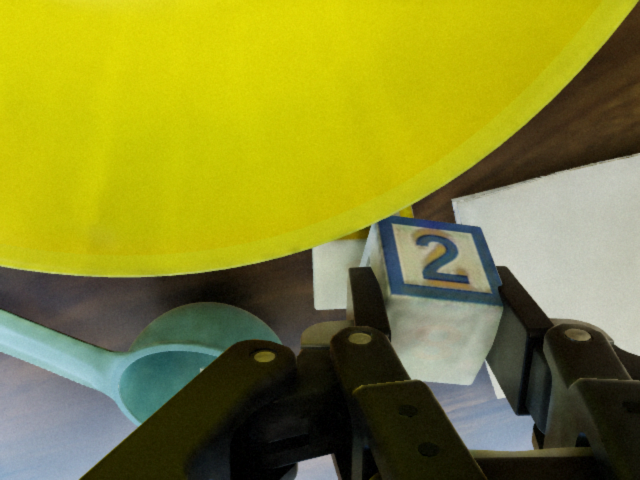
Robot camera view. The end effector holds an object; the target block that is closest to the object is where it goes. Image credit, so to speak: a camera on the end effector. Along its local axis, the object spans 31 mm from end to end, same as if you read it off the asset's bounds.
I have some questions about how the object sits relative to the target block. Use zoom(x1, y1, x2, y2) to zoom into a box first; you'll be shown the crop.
zoom(260, 40, 610, 390)
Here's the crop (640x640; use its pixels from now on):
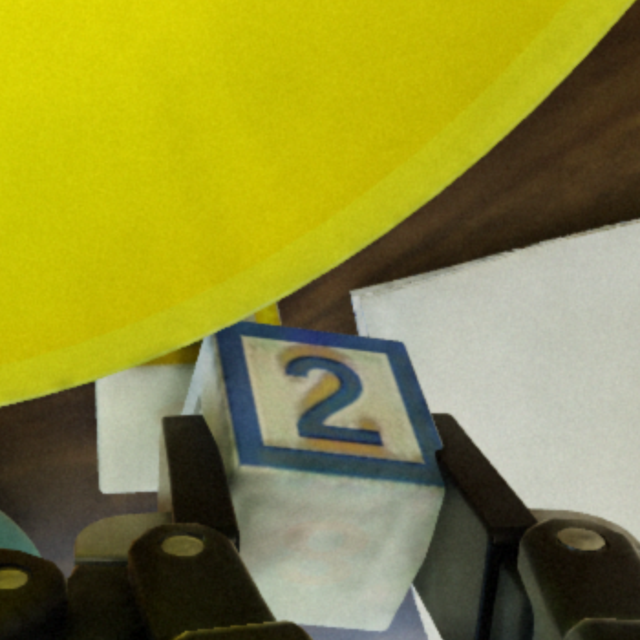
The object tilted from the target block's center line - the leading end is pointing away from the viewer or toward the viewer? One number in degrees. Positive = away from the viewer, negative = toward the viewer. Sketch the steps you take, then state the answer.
Leading end at [281, 402]
30 mm back along its center line: [314, 553]
If it were straight, that would be at [315, 560]
The difference has a component of 6.9 px toward the viewer
At about 4.51 px/mm, that's 6.9 / 4.51 = 1.5 mm
Its back end leans asin(1.5 / 30) = 3° that way, so its leading end points away from the viewer
Final answer: 3
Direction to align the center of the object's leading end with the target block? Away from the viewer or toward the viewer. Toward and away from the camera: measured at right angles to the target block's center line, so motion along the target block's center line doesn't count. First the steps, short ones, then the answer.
Leading end at [281, 402], target block at [190, 431]
Gap along the axis ≈ 2.4 mm
Pushed straight on, it lands at [279, 391]
Its miss has a component of 25.4 px toward the viewer
Scale that way ≈ 4.43 px/mm
Offset = 25.4 / 4.43 = 5.7 mm
Final answer: away
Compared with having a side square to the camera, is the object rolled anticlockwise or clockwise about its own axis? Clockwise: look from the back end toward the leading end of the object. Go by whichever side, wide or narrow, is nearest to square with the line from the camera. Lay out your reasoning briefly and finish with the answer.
Across its leading end, its midline runs from [186, 391] to [374, 412]
Square to the camera, that would run from [186, 422] to [379, 381]
So it's rolled about 24° clockwise
Final answer: clockwise
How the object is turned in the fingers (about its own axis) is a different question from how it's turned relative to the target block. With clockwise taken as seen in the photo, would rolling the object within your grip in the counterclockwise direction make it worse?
No
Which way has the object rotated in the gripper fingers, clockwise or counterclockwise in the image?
Clockwise
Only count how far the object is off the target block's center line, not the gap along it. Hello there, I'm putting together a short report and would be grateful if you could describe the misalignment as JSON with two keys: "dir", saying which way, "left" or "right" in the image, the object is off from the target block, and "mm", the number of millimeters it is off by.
{"dir": "right", "mm": 14.7}
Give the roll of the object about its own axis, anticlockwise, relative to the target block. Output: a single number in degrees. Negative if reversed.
-11
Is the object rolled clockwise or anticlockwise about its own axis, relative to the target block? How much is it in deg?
clockwise, 11 degrees
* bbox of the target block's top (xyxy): [93, 359, 291, 497]
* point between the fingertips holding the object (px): [298, 475]
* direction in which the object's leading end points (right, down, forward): [-0.03, -0.65, 0.76]
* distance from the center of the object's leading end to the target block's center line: 15.8 mm
